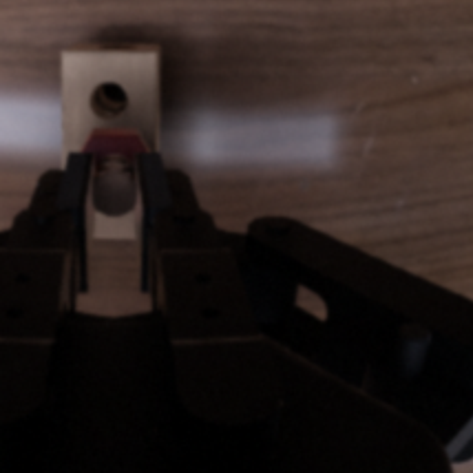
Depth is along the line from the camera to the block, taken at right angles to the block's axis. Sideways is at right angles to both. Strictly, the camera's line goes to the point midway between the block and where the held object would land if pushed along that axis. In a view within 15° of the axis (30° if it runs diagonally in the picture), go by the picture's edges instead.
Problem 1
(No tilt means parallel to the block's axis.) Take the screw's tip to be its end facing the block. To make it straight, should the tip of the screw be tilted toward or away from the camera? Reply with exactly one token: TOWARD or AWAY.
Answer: TOWARD

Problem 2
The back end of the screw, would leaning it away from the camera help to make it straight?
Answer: Yes

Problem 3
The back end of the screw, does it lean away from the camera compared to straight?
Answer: No

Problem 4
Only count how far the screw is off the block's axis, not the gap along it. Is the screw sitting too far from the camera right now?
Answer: Yes

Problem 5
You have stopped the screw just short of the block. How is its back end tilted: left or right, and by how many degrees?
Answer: Right, 5°

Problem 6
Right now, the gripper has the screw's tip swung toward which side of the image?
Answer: Left

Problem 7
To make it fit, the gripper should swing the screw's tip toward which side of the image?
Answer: Right

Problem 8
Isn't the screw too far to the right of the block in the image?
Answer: Yes

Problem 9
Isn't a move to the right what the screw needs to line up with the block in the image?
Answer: No

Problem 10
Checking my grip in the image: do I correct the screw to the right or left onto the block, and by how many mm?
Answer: Left, 3 mm
